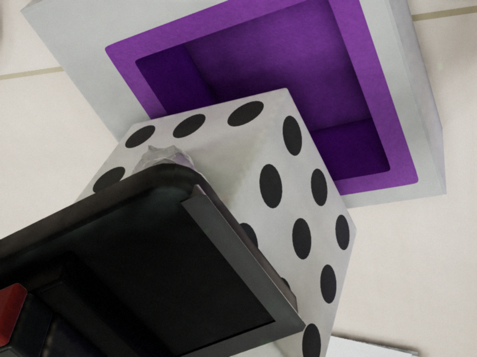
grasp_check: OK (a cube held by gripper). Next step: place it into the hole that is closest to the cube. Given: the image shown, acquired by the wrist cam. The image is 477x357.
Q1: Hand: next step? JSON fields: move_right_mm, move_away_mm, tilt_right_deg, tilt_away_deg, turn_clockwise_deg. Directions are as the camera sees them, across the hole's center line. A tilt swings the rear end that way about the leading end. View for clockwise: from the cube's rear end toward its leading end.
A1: {"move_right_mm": 0.1, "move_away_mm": -19.0, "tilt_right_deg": 6, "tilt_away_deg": -3, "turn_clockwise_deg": 2}
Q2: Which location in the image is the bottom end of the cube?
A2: (245, 175)
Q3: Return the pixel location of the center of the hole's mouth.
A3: (264, 116)
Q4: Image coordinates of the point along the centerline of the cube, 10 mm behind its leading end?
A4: (234, 197)
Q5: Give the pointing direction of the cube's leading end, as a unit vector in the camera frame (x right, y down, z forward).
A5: [0.33, -0.68, 0.65]
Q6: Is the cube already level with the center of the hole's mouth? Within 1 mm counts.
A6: No
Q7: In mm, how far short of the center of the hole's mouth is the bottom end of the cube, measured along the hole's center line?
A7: 8.0 mm
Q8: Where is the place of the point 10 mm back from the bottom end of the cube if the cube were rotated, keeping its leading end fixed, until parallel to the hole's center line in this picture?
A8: (238, 197)
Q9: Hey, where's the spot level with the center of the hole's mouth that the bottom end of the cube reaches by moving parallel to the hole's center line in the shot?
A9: (250, 159)
